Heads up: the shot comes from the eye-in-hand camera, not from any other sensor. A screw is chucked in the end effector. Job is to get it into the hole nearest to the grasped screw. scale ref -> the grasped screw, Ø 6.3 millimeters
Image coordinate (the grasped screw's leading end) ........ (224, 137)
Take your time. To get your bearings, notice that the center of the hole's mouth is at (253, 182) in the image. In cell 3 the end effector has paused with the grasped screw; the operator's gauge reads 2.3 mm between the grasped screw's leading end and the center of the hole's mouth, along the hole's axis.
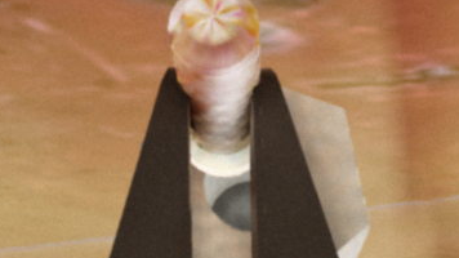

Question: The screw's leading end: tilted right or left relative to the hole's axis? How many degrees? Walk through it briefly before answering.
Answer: Leading end at (224, 137)
20 mm back along its center line: (215, 39)
If it were straight, that would be at (220, 43)
The difference has a component of 5.7 px left
At about 17.58 px/mm, that's 5.7 / 17.58 = 0.3 mm
Its rear end leans asin(0.3 / 20) = 1° that way, so its leading end points right
=> Right, 1 deg

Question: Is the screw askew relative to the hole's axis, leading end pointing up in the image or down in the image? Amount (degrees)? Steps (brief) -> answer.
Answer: Leading end at (224, 137)
20 mm back along its center line: (215, 39)
If it were straight, that would be at (220, 43)
The difference has a component of 3.8 px up in the image
At about 16.58 px/mm, that's 3.8 / 16.58 = 0.2 mm
Its rear end leans asin(0.2 / 20) = 1° that way, so its leading end points down in the image
=> Down, 1 deg

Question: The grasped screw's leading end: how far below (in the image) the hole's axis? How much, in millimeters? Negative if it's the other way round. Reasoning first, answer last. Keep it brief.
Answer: Leading end at (224, 137), hole at (253, 182)
Gap along the axis ≈ 2.3 mm
Pushed straight in, it lands at (225, 145)
Its miss has a component of 37.8 px up in the image
Scale that way ≈ 13.57 px/mm
Offset = 37.8 / 13.57 = 2.8 mm
=> -2.8

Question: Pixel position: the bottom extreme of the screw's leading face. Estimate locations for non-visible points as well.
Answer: (225, 181)

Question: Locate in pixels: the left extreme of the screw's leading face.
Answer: (179, 137)

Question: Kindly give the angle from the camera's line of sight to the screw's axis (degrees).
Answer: 16 deg

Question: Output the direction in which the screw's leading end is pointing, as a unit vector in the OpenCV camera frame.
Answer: [0.06, 0.38, 0.92]

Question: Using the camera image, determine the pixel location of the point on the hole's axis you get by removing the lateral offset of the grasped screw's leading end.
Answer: (253, 175)
